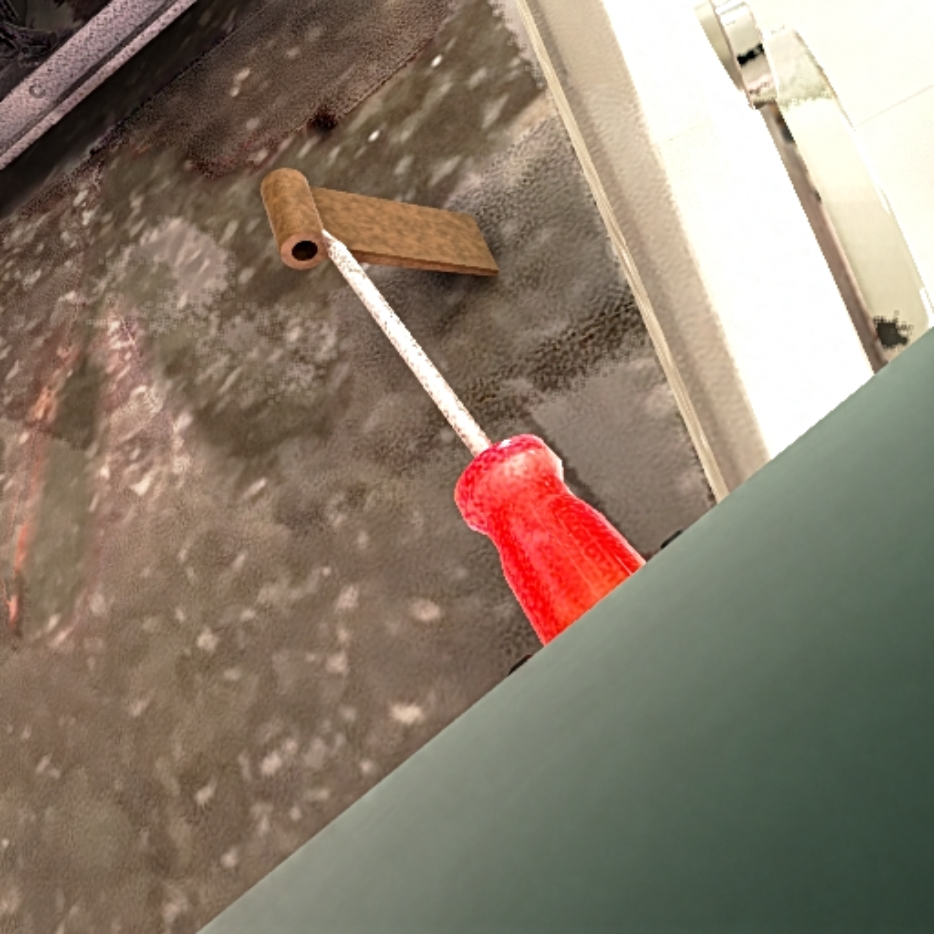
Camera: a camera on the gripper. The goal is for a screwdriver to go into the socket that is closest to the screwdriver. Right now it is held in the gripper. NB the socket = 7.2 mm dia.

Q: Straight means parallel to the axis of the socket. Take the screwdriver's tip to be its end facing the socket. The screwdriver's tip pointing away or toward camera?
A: away
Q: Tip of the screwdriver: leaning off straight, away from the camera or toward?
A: Away
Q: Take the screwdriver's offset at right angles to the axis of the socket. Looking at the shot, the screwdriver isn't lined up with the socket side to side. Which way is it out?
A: Right
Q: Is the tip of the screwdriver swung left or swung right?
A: It's swung left.
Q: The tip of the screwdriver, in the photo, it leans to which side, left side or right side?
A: left
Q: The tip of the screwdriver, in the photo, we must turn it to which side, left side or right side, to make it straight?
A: right
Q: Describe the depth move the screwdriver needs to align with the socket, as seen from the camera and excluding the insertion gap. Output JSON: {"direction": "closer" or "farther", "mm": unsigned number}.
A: {"direction": "farther", "mm": 5.9}
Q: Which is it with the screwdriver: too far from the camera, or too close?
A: Too close to the camera, 5.9 mm.
